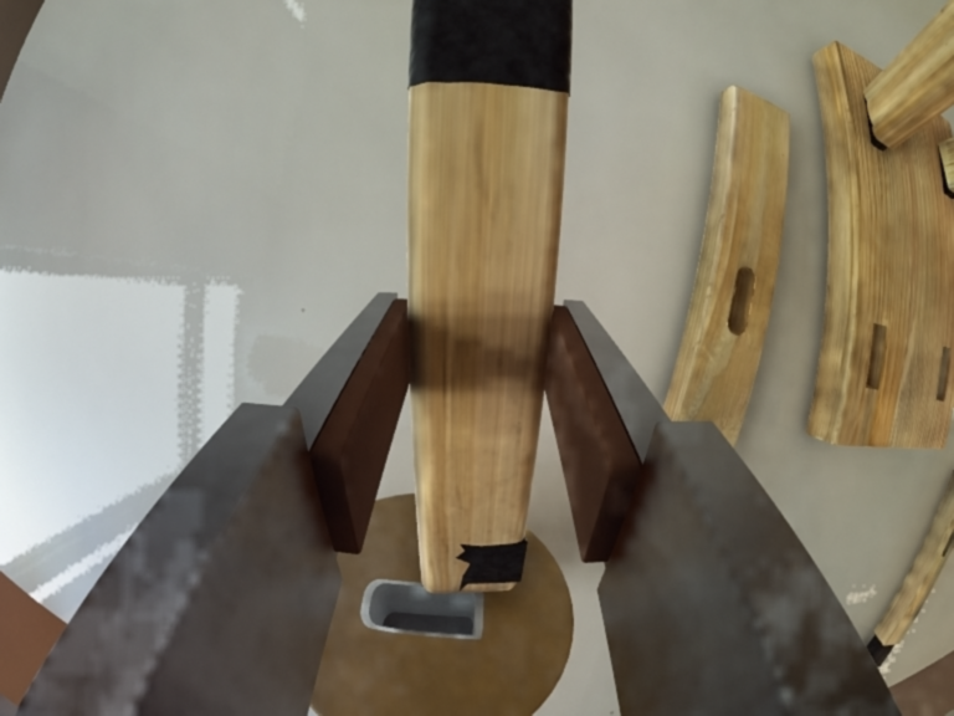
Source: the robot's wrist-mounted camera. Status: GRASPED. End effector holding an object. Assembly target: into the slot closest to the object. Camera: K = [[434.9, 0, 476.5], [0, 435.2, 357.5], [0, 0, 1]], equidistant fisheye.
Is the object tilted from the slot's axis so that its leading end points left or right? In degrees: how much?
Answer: Left, 1.2°
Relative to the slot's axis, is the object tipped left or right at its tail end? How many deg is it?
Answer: Right, 1.2°
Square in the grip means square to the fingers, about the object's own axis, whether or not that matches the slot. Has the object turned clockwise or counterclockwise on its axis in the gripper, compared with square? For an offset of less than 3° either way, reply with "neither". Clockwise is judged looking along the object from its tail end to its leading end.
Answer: Counterclockwise
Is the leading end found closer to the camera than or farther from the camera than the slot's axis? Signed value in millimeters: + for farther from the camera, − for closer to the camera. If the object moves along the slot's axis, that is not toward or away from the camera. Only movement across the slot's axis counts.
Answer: 5.0
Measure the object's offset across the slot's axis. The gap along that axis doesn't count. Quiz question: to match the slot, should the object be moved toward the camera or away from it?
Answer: Toward it
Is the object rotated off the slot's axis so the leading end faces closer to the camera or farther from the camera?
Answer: Closer
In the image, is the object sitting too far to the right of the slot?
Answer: Yes
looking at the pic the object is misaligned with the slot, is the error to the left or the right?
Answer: to the right
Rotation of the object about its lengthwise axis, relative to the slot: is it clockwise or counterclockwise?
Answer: Counterclockwise
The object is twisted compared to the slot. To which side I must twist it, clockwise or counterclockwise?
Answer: Clockwise
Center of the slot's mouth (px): (421, 608)
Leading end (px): (469, 579)
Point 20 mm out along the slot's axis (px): (416, 578)
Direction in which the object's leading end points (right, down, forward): [-0.04, 0.91, 0.41]
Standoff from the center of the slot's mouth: 7.4 mm
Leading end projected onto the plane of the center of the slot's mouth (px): (468, 590)
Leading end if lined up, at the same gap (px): (419, 598)
